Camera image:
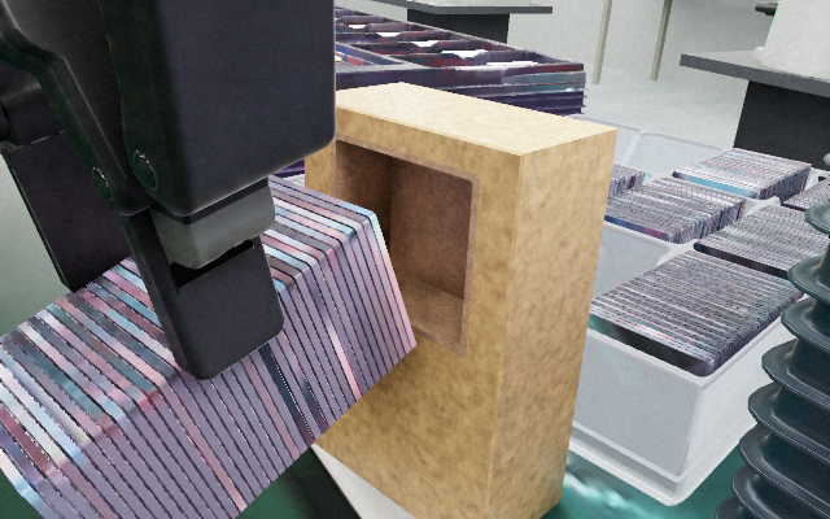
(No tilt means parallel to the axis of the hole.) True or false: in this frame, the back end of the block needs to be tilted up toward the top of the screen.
True
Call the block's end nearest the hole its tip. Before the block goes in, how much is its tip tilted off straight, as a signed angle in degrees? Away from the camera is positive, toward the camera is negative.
-10°
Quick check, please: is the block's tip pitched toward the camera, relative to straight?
Yes
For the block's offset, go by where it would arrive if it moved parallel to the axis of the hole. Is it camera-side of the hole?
No.
